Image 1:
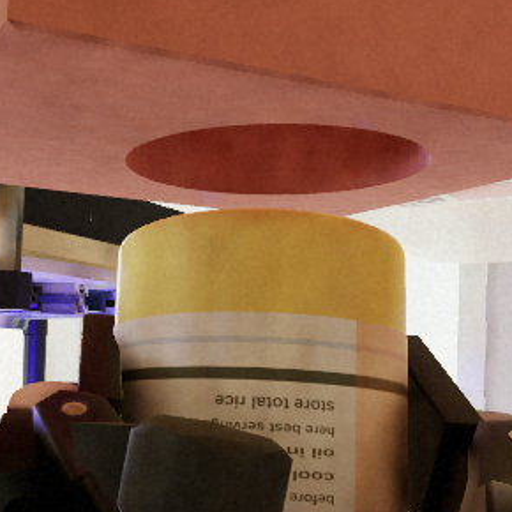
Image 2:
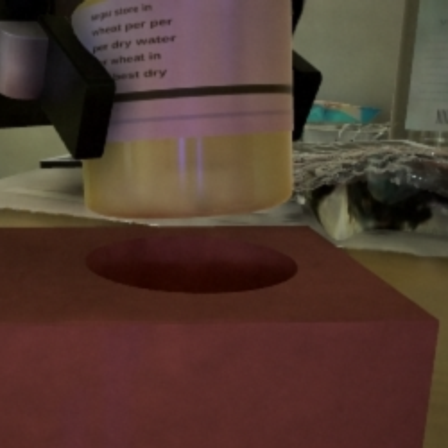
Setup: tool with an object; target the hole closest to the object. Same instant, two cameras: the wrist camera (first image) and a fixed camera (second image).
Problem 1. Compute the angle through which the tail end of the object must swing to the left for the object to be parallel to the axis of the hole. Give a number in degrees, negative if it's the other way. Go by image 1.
0
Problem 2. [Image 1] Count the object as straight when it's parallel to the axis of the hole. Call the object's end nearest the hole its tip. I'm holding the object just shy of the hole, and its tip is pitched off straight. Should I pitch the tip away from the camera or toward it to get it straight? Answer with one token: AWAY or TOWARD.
TOWARD
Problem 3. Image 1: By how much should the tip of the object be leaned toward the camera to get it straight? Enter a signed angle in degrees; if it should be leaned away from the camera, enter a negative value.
7°
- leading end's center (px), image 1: (257, 243)
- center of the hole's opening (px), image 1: (273, 165)
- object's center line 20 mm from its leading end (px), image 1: (254, 343)
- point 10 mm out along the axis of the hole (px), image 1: (271, 216)
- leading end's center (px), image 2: (187, 208)
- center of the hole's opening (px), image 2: (190, 260)
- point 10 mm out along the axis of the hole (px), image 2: (191, 225)
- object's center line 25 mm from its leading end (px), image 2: (183, 113)
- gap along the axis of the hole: 15.3 mm
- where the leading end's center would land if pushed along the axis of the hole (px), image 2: (185, 263)
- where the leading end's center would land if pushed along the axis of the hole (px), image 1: (260, 166)
